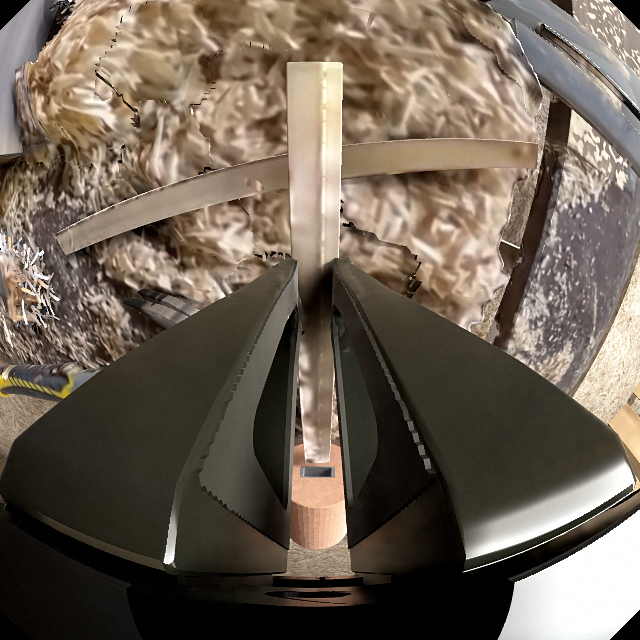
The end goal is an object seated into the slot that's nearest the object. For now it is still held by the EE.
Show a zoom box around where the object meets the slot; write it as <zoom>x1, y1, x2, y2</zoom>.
<zoom>270, 390, 370, 490</zoom>
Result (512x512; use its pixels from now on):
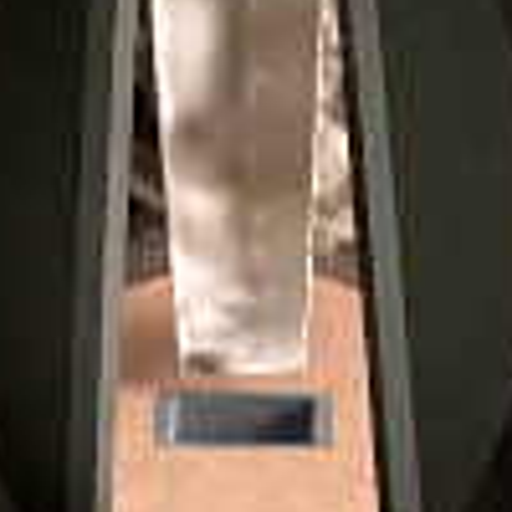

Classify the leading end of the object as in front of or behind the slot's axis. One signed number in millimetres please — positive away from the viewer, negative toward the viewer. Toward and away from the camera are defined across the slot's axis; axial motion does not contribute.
+1.7

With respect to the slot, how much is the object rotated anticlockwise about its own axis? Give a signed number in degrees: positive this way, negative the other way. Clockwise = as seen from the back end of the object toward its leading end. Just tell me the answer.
+1

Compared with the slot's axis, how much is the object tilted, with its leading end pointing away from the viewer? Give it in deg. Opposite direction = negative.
0

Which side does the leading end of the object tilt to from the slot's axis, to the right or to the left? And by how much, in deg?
1° right
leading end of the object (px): (241, 359)
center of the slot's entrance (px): (243, 419)
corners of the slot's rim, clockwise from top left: (171, 394), (315, 396), (317, 444), (168, 442)
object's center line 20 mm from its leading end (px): (239, 206)
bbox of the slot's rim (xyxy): [168, 394, 317, 444]
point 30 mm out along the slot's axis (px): (247, 197)
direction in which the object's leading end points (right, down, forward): [0.00, 0.90, 0.44]
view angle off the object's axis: 37°
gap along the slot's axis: 7.0 mm
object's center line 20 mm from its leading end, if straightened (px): (244, 207)
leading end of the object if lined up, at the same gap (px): (244, 375)
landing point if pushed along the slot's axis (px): (240, 404)
